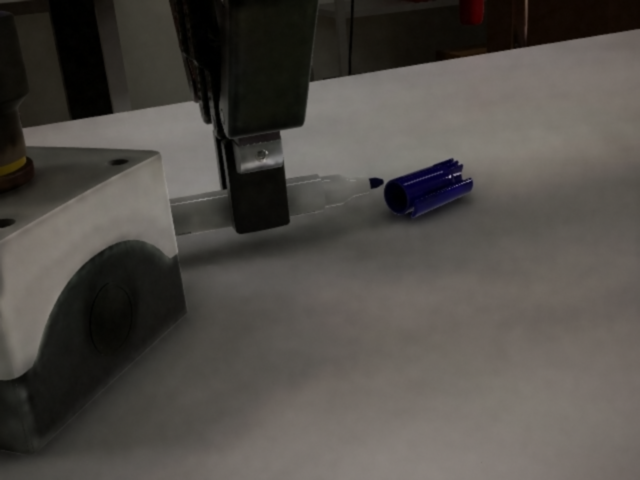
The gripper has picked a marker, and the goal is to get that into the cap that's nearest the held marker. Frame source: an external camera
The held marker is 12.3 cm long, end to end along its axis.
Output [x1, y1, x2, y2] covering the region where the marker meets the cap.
[320, 120, 430, 230]
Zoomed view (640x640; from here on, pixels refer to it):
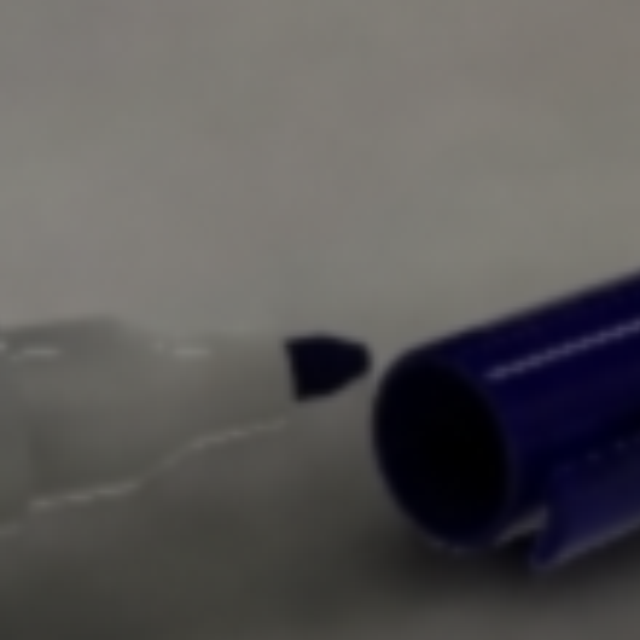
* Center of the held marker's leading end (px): (371, 357)
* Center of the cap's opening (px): (443, 450)
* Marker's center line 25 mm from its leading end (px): (42, 414)
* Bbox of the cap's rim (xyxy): [379, 362, 508, 538]
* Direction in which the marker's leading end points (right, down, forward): [0.94, -0.18, 0.28]
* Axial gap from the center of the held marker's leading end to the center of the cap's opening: 6.1 mm
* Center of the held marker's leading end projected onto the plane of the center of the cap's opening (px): (432, 335)
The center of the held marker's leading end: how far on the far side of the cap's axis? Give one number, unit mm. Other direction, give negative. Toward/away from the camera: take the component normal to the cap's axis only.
-3.1
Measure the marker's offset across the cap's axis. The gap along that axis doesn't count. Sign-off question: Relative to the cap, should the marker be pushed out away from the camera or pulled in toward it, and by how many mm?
Out away from the camera, 3.1 mm
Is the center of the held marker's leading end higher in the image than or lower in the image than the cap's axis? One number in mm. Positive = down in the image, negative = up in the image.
-8.1
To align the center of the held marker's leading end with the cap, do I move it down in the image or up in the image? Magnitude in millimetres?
Down, 8.1 mm
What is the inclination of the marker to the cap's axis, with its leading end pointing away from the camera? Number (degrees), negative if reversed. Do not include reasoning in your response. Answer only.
-19
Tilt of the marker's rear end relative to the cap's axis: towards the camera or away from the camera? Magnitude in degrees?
Away, 19 degrees
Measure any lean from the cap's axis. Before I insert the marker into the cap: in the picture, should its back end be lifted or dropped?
Dropped
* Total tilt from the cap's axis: 21 degrees
